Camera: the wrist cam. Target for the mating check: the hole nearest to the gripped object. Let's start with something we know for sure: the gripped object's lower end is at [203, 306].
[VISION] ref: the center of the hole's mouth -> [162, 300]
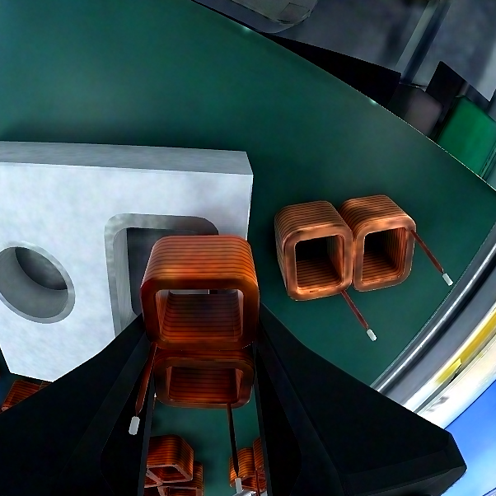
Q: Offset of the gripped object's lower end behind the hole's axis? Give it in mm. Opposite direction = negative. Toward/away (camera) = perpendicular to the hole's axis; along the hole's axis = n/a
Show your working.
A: Leading end at [203, 306], hole at [162, 300]
Gap along the axis ≈ 5.6 mm
Pushed straight in, it lands at [204, 296]
Its miss has a component of 9.1 px toward the viewer
Scale that way ≈ 2.28 px/mm
Offset = 9.1 / 2.28 = 4.0 mm
Answer: -4.0
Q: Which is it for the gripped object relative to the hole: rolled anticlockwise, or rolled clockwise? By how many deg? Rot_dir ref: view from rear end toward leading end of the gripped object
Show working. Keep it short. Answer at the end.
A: Across its leading end, its midline runs from [157, 305] to [250, 305]
Matched to the hole, that would run from [157, 303] to [250, 307]
So it's rolled about 3° anticlockwise
Answer: anticlockwise, 3°
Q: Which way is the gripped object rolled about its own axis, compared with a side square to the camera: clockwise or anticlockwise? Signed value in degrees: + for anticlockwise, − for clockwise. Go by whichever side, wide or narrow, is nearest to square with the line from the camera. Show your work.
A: Across its leading end, its midline runs from [157, 305] to [250, 305]
Square to the camera, that would run from [157, 303] to [250, 307]
So it's rolled about 3° anticlockwise
Answer: +3
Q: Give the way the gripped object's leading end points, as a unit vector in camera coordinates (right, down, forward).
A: [-0.02, -0.33, 0.94]
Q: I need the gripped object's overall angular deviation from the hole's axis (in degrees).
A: 0°
